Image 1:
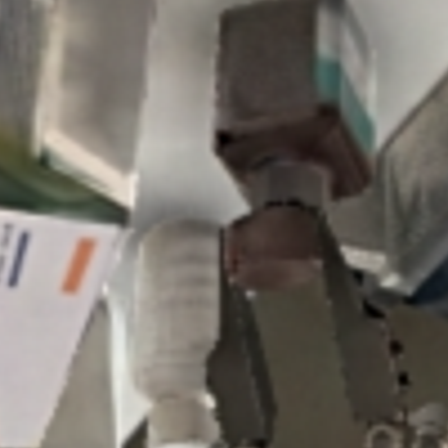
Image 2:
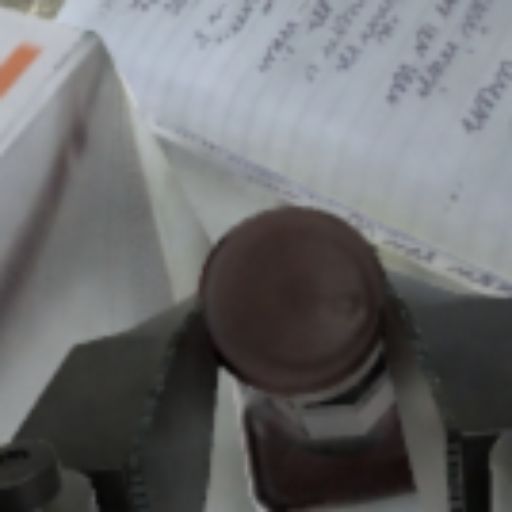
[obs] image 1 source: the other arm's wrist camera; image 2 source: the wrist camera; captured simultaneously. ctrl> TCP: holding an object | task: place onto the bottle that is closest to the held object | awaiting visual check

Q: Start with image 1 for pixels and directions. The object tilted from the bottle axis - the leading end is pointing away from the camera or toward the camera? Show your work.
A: Leading end at (273, 225)
10 mm back along its center line: (276, 259)
If it were straight, that would be at (272, 255)
The difference has a component of 4.6 px away from the camera
At about 2.02 px/mm, that's 4.6 / 2.02 = 2.3 mm
Its rear end leans asin(2.3 / 10) = 13° that way, so its leading end points toward the camera
Final answer: toward
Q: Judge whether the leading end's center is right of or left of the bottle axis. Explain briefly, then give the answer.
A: Leading end at (273, 225), bottle at (290, 221)
Gap along the axis ≈ 3.9 mm
Pushed straight on, it lands at (273, 214)
Its miss has a component of 16.9 px left
Scale that way ≈ 3.58 px/mm
Offset = 16.9 / 3.58 = 4.7 mm
Final answer: left
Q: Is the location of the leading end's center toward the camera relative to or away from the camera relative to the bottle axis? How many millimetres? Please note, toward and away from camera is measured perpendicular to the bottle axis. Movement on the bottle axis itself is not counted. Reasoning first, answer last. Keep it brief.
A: Image 1: leading end at (273, 225), bottle at (290, 221)
Image 2: leading end at (299, 317), bottle at (327, 351)
Let g be the gap along the axis, d the offset away from image 1's camera, and s the offset to the right in image 1
s ≈ -4.7 mm
In image 1 it looks 1.1 mm out along the axis: 0.82 g + 0.57 d = 1.1
In image 2 it looks 6.3 mm out along the axis: 0.4 g - 0.84 d - 0.36 s = 6.3
Solving: g = 3.9 mm, d = -3.6 mm
Final answer: toward, 3.6 mm
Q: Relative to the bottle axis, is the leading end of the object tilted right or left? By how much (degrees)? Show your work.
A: Leading end at (273, 225)
10 mm back along its center line: (276, 259)
If it were straight, that would be at (272, 255)
The difference has a component of 4.0 px right
At about 3.63 px/mm, that's 4.0 / 3.63 = 1.1 mm
Its rear end leans asin(1.1 / 10) = 6° that way, so its leading end points left
Final answer: left, 6°
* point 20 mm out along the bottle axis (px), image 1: (289, 281)
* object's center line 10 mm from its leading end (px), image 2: (295, 303)
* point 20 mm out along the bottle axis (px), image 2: (312, 293)
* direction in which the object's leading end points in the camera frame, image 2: [0.13, 0.25, 0.96]
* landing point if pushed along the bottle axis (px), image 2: (302, 327)
